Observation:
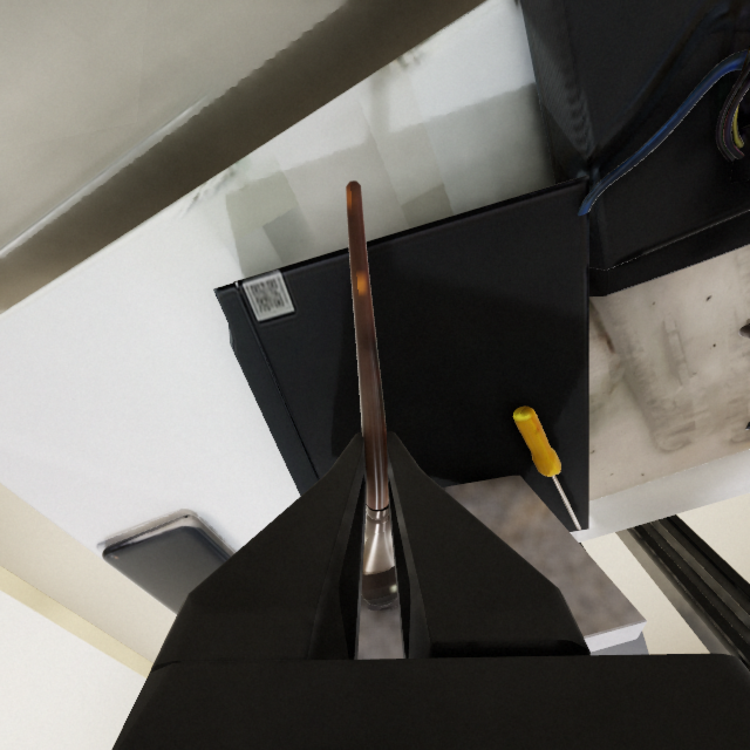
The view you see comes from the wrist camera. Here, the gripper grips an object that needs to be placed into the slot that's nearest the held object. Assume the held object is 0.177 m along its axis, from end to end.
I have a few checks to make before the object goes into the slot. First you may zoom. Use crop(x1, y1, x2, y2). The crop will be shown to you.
crop(290, 490, 470, 670)
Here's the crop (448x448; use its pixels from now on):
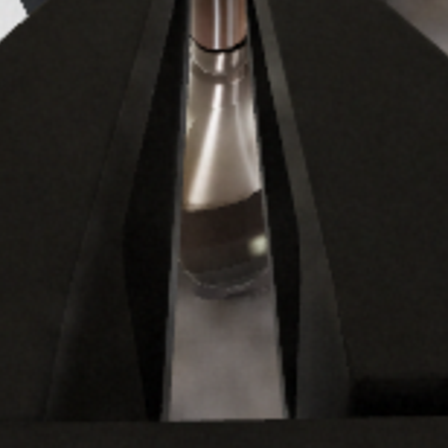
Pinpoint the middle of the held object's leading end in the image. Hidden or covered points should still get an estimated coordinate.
(238,284)
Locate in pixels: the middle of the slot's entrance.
(245,277)
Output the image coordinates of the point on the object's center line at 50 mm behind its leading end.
(226,113)
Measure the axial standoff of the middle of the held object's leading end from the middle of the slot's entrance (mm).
4.4 mm
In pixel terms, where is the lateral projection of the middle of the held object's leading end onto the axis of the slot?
(245,264)
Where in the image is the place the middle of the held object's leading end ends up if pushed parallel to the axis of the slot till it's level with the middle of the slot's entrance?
(238,297)
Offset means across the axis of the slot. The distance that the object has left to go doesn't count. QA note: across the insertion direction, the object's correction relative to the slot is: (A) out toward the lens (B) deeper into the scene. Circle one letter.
B
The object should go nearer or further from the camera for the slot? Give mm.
Further, 3.7 mm.
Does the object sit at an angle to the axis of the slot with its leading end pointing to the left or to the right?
Right
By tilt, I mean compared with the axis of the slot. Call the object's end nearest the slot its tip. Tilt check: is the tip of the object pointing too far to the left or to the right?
right
